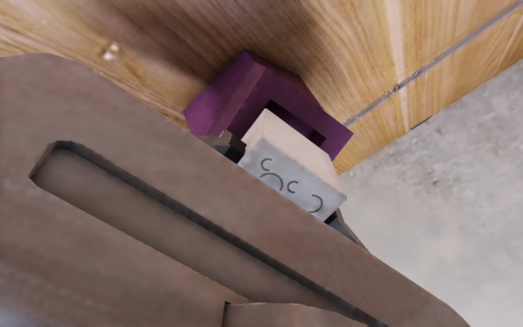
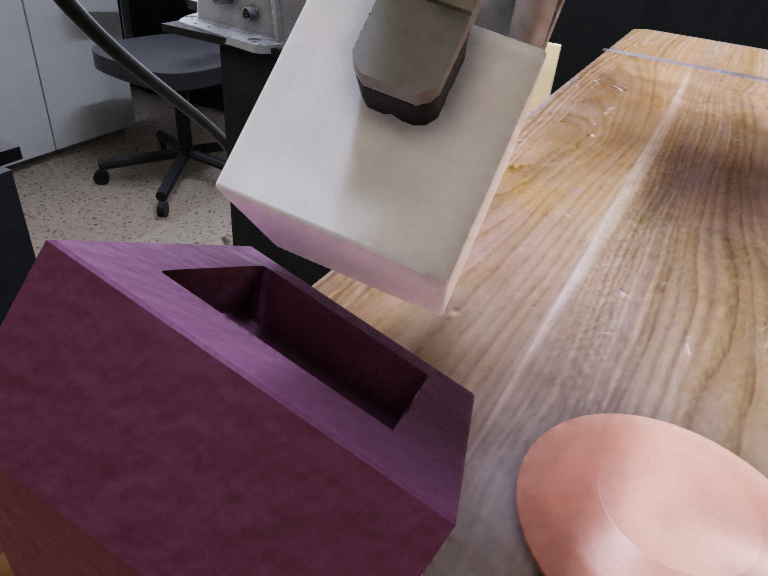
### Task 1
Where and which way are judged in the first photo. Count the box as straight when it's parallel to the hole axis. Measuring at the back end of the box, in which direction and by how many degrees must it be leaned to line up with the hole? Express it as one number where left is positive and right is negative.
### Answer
-17°

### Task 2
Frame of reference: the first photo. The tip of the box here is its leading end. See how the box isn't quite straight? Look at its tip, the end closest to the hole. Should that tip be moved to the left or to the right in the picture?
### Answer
Left

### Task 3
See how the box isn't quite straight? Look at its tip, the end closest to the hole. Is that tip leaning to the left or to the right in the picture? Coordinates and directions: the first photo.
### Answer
Right

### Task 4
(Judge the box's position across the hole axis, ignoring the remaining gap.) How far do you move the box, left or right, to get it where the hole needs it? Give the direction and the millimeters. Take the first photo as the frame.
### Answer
8.3 mm right
